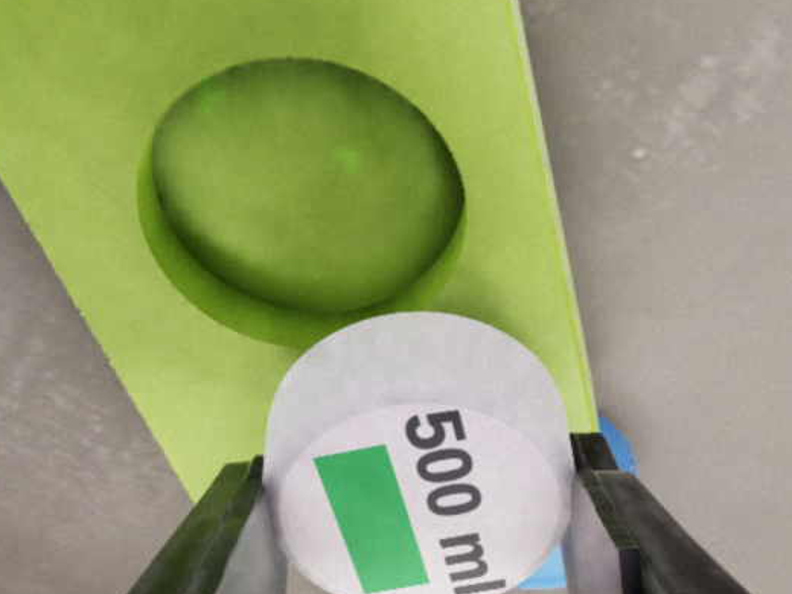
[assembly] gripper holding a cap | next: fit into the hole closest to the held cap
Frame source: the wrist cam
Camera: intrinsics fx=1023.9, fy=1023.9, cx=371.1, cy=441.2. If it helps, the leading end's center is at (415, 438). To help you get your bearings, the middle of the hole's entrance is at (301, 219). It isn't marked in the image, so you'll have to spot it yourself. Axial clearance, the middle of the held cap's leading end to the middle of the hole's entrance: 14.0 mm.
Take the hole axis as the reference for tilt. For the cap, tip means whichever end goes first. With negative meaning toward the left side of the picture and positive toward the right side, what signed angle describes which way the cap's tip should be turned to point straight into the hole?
+3°
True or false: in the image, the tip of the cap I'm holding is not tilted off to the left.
False
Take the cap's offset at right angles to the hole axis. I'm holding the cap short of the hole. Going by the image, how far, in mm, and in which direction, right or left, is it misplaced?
15.1 mm, right
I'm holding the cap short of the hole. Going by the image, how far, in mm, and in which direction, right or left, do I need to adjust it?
15.1 mm, left
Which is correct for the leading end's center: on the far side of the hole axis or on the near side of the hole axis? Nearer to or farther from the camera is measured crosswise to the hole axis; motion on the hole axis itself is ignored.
Far side
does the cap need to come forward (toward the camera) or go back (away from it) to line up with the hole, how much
forward, 17.2 mm
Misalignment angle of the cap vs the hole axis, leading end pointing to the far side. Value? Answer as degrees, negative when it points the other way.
5
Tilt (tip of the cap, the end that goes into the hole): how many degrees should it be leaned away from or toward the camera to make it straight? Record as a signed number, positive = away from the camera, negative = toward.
-5°
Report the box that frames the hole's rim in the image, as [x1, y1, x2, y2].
[136, 57, 466, 349]
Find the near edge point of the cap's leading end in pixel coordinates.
(436, 311)
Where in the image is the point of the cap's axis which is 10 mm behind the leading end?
(418, 499)
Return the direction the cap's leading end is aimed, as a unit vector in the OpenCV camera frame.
[0.01, -0.63, 0.78]
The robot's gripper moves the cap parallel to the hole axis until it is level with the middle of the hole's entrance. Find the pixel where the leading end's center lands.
(419, 358)
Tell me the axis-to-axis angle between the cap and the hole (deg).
5 degrees
